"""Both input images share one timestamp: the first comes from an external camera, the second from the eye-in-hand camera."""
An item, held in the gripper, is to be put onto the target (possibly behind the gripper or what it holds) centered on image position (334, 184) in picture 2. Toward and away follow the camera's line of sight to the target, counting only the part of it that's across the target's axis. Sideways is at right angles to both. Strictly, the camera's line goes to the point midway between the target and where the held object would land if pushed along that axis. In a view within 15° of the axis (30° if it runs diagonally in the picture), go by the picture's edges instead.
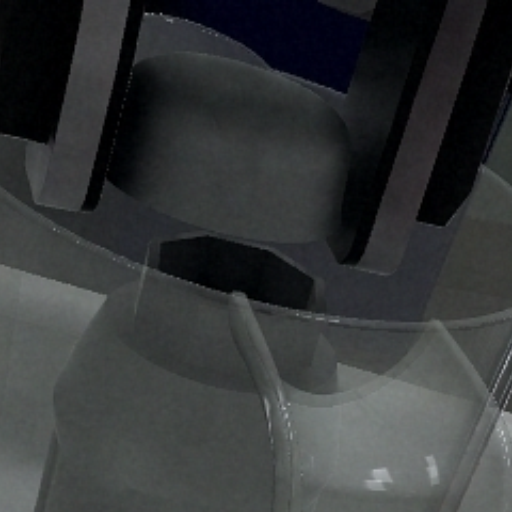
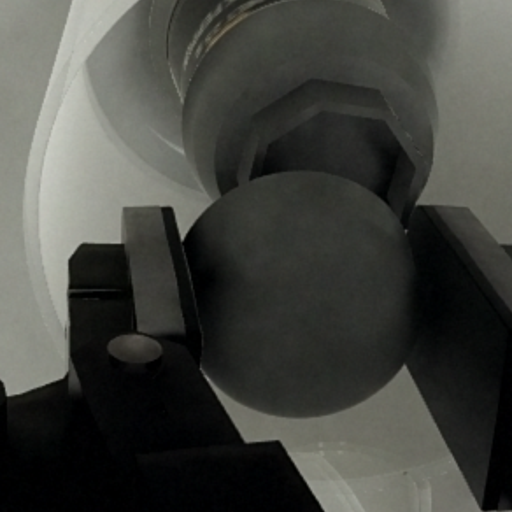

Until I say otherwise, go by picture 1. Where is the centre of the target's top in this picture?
(238,274)
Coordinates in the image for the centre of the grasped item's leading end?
(217,185)
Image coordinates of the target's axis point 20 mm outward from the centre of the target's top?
(276,132)
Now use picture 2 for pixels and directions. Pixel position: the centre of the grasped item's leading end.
(292,282)
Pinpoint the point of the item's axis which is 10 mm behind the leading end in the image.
(306,321)
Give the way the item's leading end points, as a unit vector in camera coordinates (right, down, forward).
[-0.03, -0.39, 0.92]
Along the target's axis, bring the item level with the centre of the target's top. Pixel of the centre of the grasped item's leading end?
(277,231)
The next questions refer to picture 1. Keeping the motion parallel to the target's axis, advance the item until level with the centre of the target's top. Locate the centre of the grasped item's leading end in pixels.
(190,290)
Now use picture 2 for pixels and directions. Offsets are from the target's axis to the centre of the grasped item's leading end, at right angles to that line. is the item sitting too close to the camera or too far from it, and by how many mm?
too far from the camera, 4.0 mm
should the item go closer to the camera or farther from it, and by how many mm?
closer to the camera, 4.0 mm
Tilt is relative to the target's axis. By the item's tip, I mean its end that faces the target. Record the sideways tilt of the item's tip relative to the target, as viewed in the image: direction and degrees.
Left, 2°
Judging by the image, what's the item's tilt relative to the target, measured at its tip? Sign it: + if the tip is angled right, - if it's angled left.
-2°
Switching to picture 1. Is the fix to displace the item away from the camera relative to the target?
Yes
